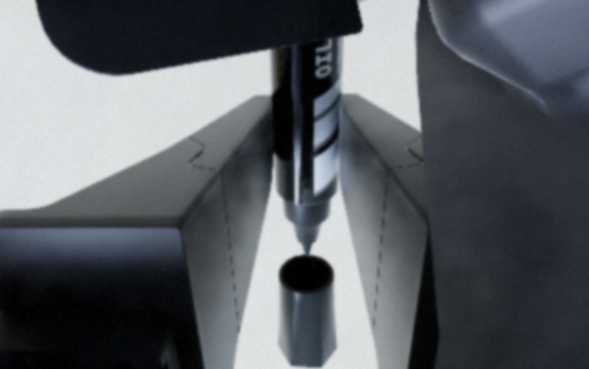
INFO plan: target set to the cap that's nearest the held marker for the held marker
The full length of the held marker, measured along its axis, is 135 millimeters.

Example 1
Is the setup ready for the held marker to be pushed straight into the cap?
Yes. It's lined up and straight, so slide it straight in.
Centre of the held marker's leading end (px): [307, 254]
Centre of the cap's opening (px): [306, 273]
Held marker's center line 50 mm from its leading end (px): [306, 83]
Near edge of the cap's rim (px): [306, 291]
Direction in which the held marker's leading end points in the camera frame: [0.06, 0.74, 0.67]
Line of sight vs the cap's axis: 44°
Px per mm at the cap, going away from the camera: 2.8
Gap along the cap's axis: 9 mm
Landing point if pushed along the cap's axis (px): [307, 278]
